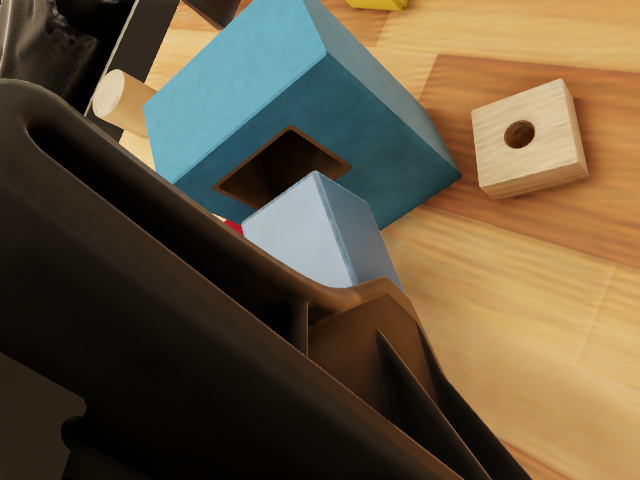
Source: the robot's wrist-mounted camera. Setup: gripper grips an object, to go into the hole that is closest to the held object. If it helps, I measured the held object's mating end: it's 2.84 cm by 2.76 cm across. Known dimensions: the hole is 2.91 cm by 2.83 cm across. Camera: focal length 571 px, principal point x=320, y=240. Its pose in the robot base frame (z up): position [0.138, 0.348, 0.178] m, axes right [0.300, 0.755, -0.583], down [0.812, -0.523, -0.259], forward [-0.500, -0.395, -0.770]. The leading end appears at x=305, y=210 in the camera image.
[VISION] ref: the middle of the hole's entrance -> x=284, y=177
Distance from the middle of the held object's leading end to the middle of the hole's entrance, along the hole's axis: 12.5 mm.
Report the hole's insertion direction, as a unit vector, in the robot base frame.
[-1.00, 0.00, 0.00]
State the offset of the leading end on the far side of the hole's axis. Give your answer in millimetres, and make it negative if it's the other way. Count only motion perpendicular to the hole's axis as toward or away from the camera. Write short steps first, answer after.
Leading end at x=305, y=210, hole at x=284, y=177
Gap along the axis ≈ 12.5 mm
Pushed straight in, it lands at x=293, y=178
Its miss has a component of 4.0 px to the far side
Scale that way ≈ 2.03 px/mm
Offset = 4.0 / 2.03 = 2.0 mm
=> +2.0
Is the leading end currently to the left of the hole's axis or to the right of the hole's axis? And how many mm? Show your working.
Leading end at x=305, y=210, hole at x=284, y=177
Gap along the axis ≈ 12.5 mm
Pushed straight in, it lands at x=293, y=178
Its miss has a component of 8.1 px right
Scale that way ≈ 3.35 px/mm
Offset = 8.1 / 3.35 = 2.4 mm
=> 2.4 mm right
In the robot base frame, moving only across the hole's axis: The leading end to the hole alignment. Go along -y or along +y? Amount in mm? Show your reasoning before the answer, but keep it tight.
Move right ≈ -2.4 mm, along [0.00, 0.88, -0.47]
Move to the far side ≈ -2.0 mm, along [0.00, -0.47, -0.88]
y: -2.4 × 0.88 + -2.0 × -0.47 = -1.2 mm
=> 1.2 mm -y
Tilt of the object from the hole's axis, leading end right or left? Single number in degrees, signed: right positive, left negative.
+1
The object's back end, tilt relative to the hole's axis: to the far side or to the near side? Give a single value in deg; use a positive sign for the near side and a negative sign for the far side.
-1
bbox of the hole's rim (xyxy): [216, 128, 348, 217]
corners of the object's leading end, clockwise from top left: x=238, y=221, x=314, y=166, x=368, y=201, x=298, y=247
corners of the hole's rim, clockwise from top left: x=216, y=187, x=289, y=128, x=348, y=167, x=280, y=217
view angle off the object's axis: 57°
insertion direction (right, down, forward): [-0.30, -0.81, 0.50]
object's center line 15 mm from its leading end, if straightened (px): x=321, y=253
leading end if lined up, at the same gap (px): x=296, y=210
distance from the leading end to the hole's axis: 3.1 mm
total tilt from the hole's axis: 1°
